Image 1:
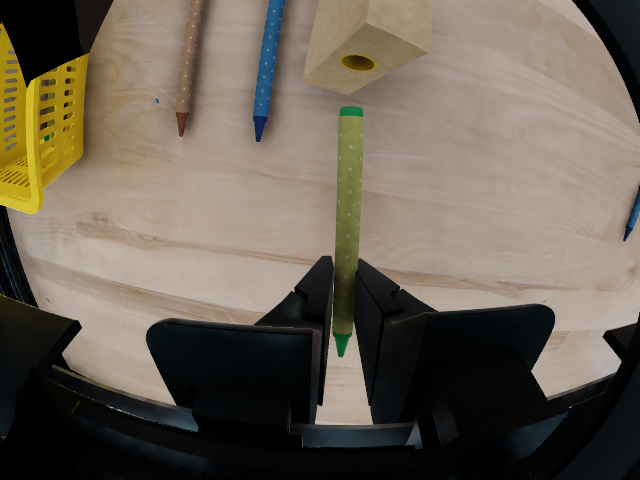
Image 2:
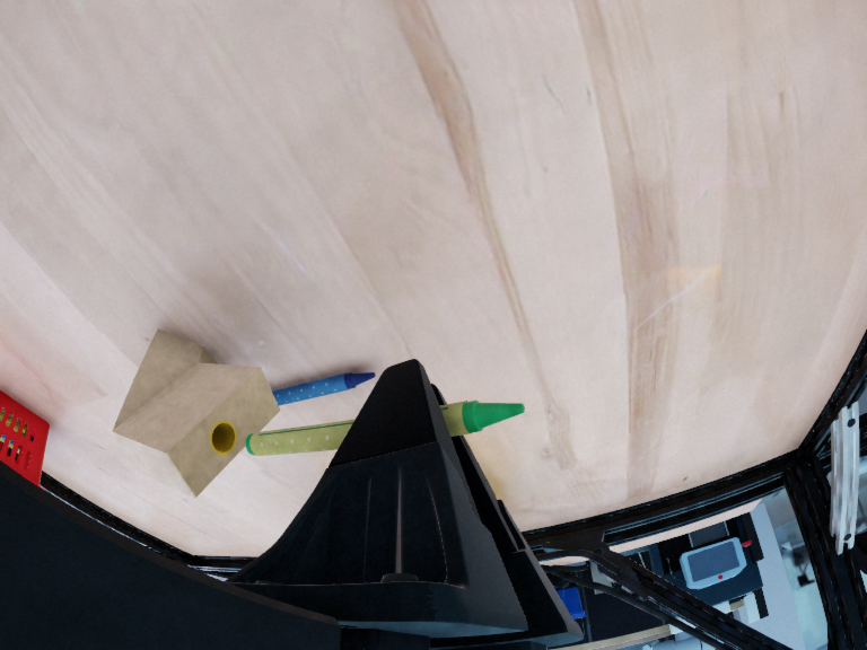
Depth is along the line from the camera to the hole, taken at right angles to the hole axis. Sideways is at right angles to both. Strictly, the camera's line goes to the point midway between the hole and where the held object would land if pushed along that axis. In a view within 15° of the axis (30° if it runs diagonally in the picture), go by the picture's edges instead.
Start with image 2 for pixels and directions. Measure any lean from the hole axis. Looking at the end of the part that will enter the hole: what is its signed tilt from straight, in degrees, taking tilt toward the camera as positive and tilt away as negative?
-4°
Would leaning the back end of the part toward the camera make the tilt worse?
Yes
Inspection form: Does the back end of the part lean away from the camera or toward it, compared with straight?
The back end leans 4° toward the camera.
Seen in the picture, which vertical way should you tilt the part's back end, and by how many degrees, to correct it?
Down, 11°
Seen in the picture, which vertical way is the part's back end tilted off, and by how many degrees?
Up, 11°
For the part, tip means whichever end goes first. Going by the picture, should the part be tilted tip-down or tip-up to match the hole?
tip-up
